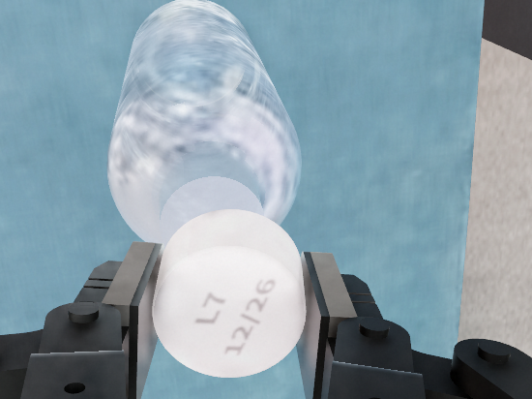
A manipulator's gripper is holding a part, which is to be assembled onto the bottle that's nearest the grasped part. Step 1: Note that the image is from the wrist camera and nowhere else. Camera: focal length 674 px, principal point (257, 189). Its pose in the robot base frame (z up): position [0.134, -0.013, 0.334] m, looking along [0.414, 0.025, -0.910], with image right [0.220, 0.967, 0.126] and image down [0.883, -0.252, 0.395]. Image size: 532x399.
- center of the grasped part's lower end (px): (231, 272)
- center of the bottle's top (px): (212, 225)
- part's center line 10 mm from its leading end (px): (230, 296)
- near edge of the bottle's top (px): (204, 176)
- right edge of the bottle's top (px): (265, 216)
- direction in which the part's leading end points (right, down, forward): [-0.02, -0.39, 0.92]
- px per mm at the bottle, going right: 4.1
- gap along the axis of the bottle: 17.0 mm
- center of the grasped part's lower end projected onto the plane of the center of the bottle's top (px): (225, 238)
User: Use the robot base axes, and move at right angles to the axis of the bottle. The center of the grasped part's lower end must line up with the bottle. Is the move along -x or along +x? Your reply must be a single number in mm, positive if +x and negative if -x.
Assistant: -4.4
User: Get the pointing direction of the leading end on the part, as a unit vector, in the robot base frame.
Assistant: [0.03, 0.10, -0.99]
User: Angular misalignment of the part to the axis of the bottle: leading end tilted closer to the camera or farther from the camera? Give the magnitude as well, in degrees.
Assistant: 1° farther
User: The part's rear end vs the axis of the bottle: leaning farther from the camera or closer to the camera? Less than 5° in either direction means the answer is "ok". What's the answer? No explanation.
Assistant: ok
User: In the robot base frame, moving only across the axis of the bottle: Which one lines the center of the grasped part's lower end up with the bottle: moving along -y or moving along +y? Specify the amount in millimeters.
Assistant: 2.0 mm -y
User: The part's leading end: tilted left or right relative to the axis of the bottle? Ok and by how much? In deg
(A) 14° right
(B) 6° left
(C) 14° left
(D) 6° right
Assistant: D
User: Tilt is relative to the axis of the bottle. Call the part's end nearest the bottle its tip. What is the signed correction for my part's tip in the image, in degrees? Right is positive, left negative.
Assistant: -6°
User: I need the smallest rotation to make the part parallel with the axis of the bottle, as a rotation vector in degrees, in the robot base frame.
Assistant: [-6, 2, 0]
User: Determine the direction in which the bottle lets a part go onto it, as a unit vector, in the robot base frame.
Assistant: [0.00, 0.00, -1.00]
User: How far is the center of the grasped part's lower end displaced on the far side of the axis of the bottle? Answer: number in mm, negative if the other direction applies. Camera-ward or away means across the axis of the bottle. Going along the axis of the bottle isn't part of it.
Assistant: 4.1
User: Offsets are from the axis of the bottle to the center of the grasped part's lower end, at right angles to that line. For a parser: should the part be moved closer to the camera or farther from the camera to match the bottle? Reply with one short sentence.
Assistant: It should be moved closer to the camera.
